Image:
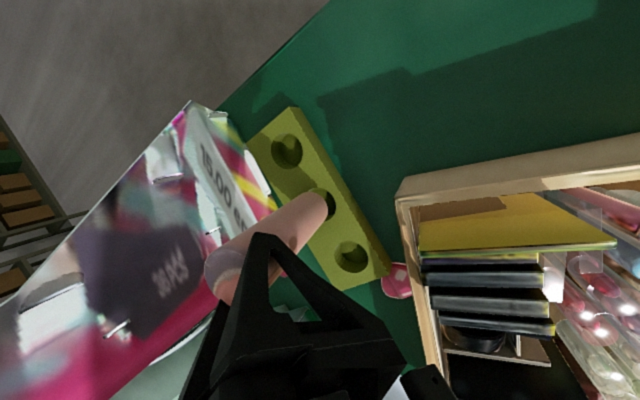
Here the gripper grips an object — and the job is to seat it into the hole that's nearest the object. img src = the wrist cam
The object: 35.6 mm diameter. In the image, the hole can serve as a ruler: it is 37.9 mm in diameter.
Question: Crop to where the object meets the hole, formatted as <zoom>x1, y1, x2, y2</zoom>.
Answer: <zoom>270, 160, 370, 260</zoom>
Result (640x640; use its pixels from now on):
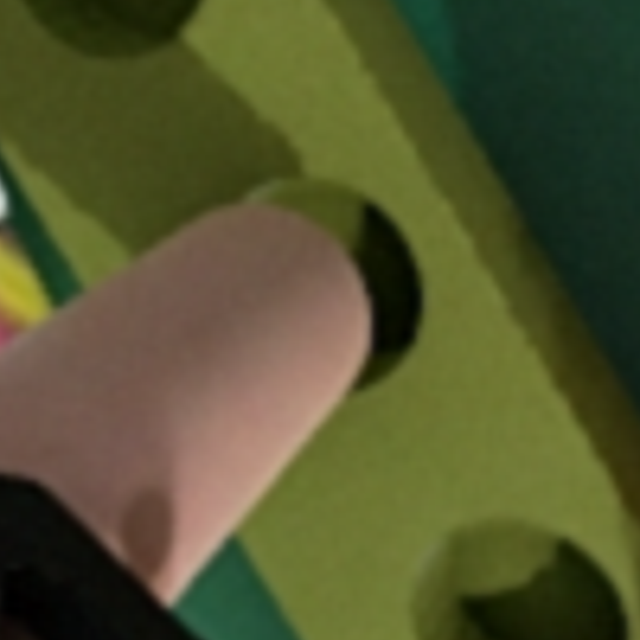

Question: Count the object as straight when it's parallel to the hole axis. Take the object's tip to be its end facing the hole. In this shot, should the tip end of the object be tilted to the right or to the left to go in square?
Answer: It should be tilted to the right.

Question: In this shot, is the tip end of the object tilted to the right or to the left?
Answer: It's tilted to the left.

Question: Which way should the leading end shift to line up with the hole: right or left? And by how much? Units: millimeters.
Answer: 1.4 mm right
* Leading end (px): (262, 312)
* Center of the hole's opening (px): (313, 288)
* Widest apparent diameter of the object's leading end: 228 px
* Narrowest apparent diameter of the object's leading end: 204 px
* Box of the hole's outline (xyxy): [210, 177, 421, 395]
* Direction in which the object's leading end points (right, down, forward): [0.29, -0.26, 0.92]
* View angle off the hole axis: 28 deg
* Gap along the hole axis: 17.9 mm
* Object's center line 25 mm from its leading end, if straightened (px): (192, 367)
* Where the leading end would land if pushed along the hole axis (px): (306, 279)
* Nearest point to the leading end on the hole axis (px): (270, 322)
